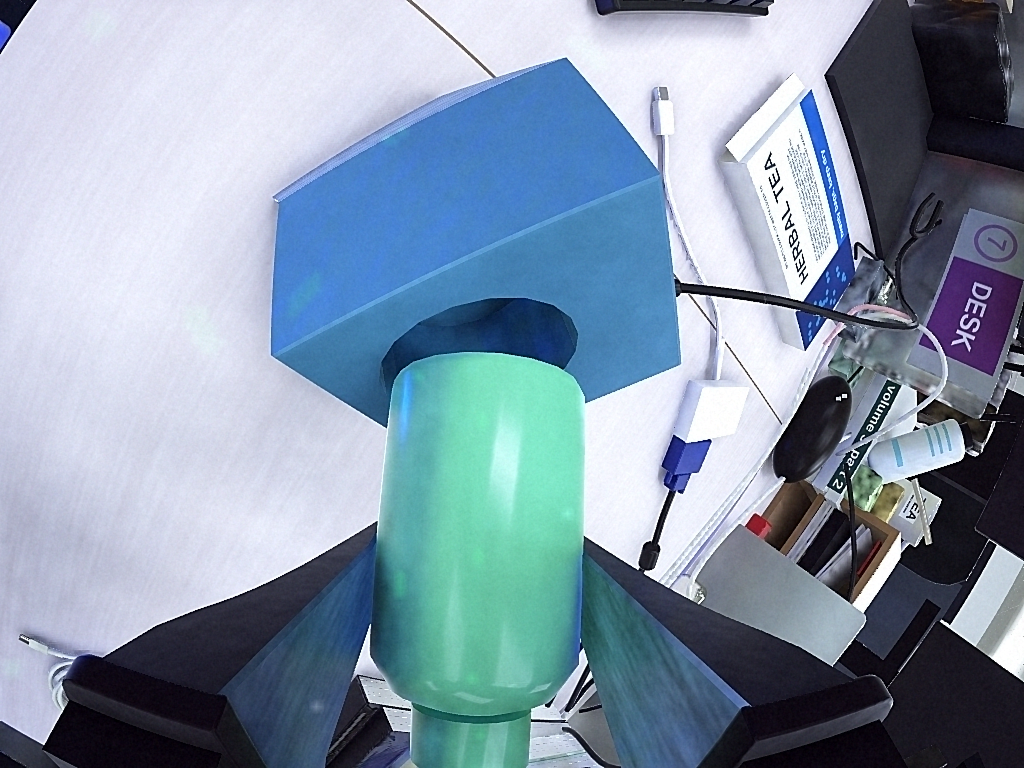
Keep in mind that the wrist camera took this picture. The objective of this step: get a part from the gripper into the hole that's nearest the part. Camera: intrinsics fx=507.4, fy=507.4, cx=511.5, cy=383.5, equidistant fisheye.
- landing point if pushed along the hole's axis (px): (480, 359)
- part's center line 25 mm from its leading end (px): (482, 488)
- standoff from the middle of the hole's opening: 8.7 mm
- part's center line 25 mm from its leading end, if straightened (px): (514, 481)
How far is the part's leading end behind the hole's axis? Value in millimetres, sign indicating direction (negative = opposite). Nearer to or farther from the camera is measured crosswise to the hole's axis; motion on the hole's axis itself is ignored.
-2.6
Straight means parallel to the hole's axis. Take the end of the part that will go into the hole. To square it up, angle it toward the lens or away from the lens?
Away from the lens
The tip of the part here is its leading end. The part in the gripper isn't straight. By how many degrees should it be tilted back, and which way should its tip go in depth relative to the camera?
8°, tip away from the camera
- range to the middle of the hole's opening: 13.2 cm
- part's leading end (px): (488, 388)
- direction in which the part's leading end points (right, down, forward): [0.04, -0.94, 0.34]
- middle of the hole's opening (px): (480, 365)
